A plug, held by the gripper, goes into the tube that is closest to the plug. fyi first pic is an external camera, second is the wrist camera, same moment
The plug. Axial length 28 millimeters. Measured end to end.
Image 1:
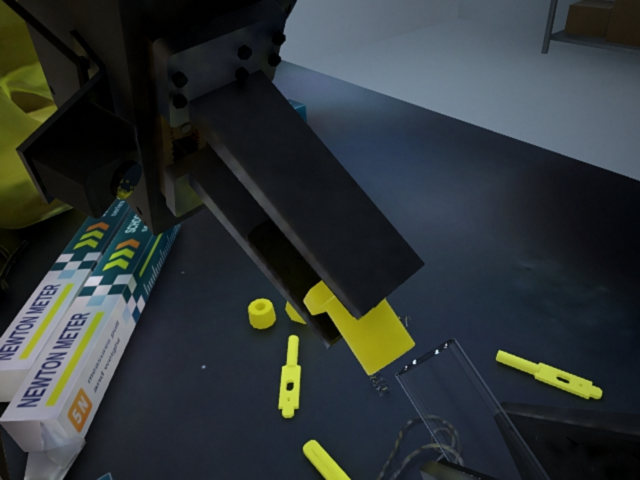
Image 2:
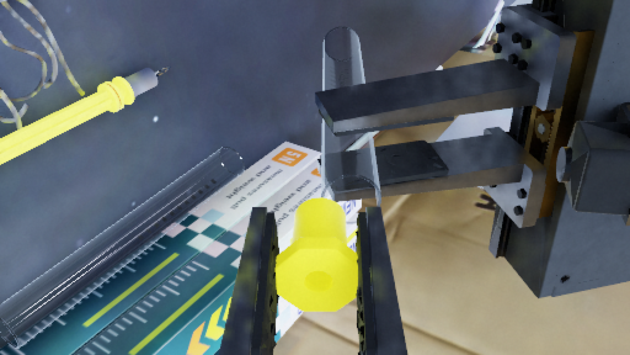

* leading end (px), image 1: (392, 360)
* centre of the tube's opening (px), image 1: (424, 356)
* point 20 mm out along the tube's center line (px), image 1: (383, 292)
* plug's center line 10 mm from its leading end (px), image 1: (372, 330)
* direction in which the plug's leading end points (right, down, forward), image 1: [0.54, 0.80, -0.26]
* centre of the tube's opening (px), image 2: (351, 200)
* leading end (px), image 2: (320, 217)
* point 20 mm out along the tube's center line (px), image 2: (353, 240)
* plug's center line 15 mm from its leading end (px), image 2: (319, 249)
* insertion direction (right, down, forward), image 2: [0.02, -0.53, 0.84]
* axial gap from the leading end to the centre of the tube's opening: 3.3 mm
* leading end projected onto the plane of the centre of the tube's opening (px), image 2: (320, 211)
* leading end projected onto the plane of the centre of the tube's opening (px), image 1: (398, 370)

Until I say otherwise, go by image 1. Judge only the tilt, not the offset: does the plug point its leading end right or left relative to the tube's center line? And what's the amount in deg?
1° right

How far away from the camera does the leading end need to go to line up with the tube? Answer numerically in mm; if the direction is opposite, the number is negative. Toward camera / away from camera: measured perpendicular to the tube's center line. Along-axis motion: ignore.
-6.8

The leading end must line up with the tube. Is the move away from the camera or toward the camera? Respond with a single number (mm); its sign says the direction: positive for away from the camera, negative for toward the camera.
-6.8
